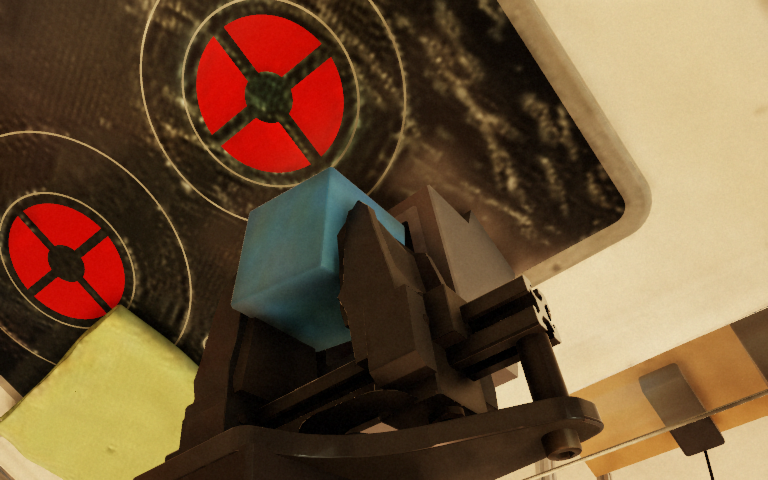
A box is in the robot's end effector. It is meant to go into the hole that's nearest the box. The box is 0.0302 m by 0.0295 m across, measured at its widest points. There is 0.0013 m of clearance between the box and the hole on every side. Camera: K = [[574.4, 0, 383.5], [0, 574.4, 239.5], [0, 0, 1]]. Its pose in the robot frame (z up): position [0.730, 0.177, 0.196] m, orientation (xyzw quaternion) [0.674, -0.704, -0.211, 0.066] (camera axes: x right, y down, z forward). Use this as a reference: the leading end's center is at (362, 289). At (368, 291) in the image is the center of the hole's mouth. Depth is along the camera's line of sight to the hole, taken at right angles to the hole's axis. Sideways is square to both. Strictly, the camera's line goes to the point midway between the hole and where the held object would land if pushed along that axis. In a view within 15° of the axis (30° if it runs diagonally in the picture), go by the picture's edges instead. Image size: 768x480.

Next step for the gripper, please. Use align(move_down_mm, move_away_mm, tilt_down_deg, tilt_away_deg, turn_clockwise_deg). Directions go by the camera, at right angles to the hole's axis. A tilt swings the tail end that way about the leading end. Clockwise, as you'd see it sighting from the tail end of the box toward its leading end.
align(-0.6, 0.1, 0, 0, -10)

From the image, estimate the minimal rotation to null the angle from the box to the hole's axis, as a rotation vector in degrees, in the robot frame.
[0, 0, 0]

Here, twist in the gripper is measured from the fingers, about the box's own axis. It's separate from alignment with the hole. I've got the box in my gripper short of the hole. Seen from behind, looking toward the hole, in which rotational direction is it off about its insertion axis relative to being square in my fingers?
Clockwise

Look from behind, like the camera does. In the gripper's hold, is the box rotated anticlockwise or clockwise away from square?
It's rotated clockwise by 8.9 degrees.

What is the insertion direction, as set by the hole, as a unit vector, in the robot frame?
[-0.73, -0.45, -0.51]

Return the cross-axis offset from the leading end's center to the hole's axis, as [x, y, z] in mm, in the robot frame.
[0.4, -0.2, -0.4]

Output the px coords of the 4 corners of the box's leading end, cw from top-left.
(324, 263), (406, 226), (408, 322), (316, 354)

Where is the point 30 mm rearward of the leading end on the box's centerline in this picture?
(282, 236)

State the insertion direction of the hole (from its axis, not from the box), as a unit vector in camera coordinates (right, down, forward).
[0.60, 0.48, 0.64]

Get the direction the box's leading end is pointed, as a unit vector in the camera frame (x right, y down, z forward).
[0.61, 0.48, 0.63]

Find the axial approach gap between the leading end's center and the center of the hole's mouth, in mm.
2.3 mm

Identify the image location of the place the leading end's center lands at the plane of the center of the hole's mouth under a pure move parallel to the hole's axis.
(367, 293)

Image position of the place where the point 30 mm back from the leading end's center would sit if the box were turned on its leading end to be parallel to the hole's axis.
(282, 236)
